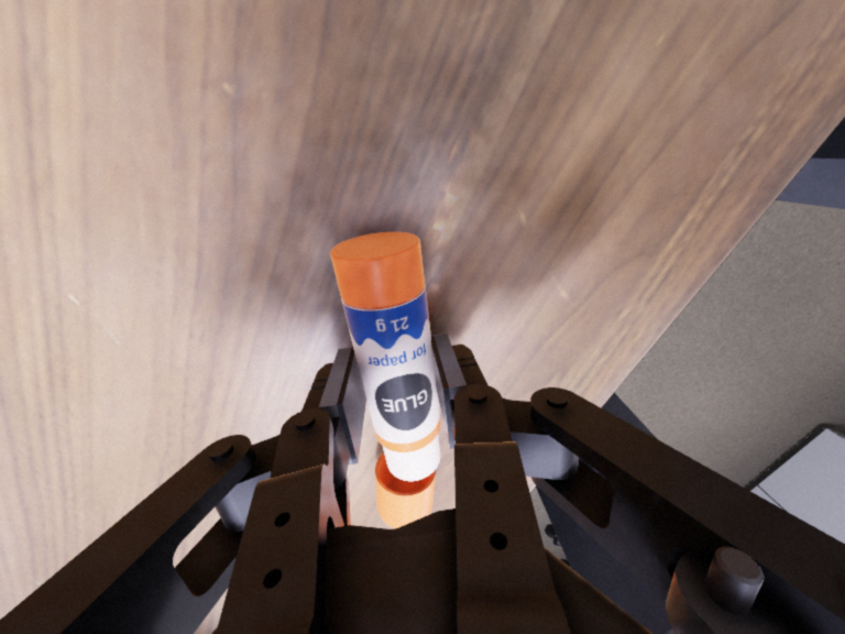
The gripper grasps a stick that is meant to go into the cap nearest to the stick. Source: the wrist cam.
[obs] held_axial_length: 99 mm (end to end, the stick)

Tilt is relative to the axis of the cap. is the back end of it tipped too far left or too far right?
left

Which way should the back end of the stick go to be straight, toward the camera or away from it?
Away from the camera, by 2.7°.

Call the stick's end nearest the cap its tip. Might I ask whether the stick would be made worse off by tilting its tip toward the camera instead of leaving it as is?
No

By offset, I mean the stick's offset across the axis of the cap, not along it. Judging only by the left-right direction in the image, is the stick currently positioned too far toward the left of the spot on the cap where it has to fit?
No

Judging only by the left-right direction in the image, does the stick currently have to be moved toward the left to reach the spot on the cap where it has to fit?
Yes
